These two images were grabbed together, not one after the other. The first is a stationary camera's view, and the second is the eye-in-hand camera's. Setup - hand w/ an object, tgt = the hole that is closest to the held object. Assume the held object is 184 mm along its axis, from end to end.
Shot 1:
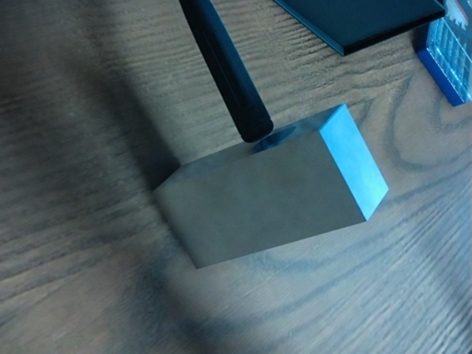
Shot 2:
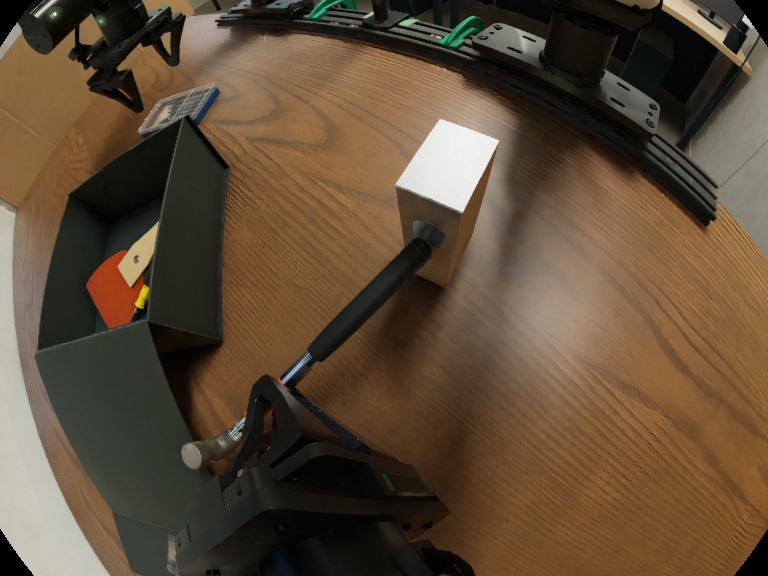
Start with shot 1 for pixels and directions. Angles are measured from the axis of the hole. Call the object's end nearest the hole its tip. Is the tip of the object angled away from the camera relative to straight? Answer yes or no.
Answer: no
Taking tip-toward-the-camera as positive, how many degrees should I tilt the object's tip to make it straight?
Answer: -20.5 degrees
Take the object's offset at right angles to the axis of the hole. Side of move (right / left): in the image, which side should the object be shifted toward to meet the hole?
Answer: Right
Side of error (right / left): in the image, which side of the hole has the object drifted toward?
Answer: Left
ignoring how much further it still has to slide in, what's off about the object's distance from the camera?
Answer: it's too far
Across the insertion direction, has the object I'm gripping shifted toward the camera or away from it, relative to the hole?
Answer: It has shifted away from the camera.
